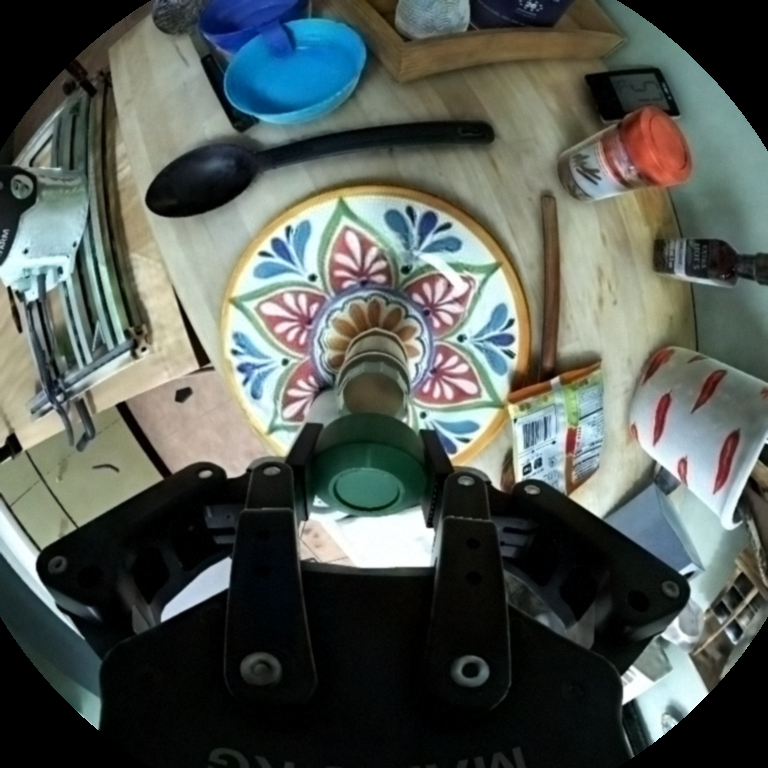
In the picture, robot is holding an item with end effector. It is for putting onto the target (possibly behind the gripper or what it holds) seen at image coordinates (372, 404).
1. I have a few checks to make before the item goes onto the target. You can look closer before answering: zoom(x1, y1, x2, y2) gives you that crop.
zoom(280, 300, 510, 530)
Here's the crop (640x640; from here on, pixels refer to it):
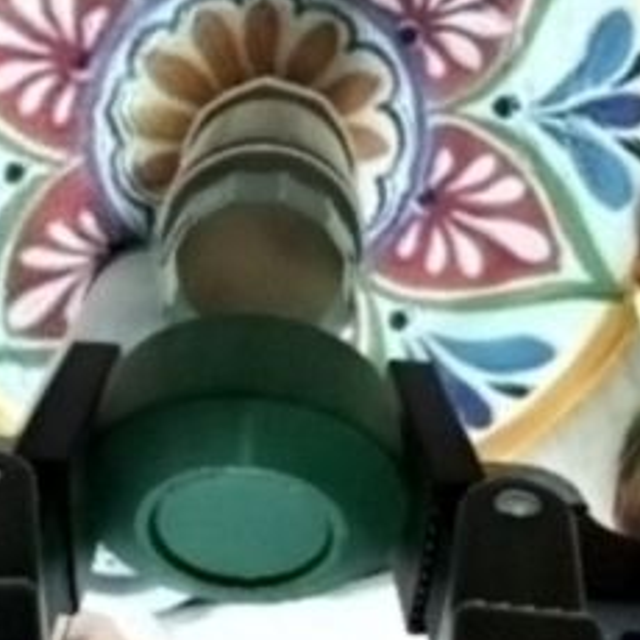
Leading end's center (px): (248, 428)
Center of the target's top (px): (258, 289)
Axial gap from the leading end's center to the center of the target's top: 36 mm
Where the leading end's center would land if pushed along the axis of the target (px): (256, 318)

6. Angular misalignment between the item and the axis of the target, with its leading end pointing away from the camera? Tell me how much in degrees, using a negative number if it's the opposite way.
-13.1

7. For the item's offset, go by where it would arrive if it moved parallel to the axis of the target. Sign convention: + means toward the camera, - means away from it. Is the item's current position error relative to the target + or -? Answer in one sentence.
The error is -.

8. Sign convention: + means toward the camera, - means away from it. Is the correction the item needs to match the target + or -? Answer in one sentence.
The correction is +.
